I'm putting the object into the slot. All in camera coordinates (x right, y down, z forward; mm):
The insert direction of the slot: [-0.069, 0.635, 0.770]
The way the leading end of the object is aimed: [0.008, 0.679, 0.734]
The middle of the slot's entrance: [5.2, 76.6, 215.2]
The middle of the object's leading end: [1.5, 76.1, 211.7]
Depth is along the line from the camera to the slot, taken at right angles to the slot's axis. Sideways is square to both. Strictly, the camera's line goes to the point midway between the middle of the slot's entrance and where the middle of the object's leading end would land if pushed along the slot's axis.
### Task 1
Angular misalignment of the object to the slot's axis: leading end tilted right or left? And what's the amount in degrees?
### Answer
right, 5°
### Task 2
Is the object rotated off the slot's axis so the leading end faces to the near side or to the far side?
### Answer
near side
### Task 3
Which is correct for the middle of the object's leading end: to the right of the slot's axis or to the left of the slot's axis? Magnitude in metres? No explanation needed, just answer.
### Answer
left, 0.0034 m
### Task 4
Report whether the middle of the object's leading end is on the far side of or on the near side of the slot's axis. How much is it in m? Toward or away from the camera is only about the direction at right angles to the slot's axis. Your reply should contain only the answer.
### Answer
near side, 0.0027 m
